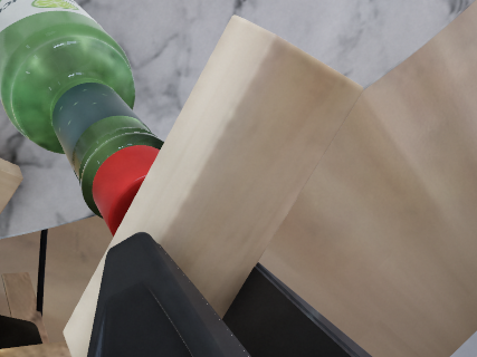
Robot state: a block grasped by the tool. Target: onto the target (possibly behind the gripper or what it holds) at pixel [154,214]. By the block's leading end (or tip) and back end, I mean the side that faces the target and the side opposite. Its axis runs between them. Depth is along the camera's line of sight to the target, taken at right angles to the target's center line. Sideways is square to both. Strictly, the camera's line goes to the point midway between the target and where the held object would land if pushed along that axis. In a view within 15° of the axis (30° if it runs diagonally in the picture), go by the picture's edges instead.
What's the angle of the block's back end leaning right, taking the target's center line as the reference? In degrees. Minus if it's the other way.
1
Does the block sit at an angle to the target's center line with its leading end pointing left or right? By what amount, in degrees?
Left, 1°
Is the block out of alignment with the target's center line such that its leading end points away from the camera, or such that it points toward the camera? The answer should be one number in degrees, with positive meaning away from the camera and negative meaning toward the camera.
0
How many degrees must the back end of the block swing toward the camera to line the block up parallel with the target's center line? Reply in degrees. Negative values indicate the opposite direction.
0
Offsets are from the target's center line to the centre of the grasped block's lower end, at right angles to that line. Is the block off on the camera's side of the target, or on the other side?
the camera's side
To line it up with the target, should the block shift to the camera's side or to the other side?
the other side
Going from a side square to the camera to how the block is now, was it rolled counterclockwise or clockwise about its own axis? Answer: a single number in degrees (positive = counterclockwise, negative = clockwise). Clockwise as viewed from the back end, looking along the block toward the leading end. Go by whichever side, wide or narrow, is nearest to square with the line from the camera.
26
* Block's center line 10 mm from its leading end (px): (209, 224)
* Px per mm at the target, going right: 4.1
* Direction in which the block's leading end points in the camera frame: [-0.43, -0.46, 0.78]
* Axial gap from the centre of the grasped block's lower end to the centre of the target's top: 16 mm
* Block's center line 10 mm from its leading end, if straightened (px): (208, 225)
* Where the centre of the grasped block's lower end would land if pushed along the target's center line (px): (161, 165)
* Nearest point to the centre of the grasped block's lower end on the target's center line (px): (180, 252)
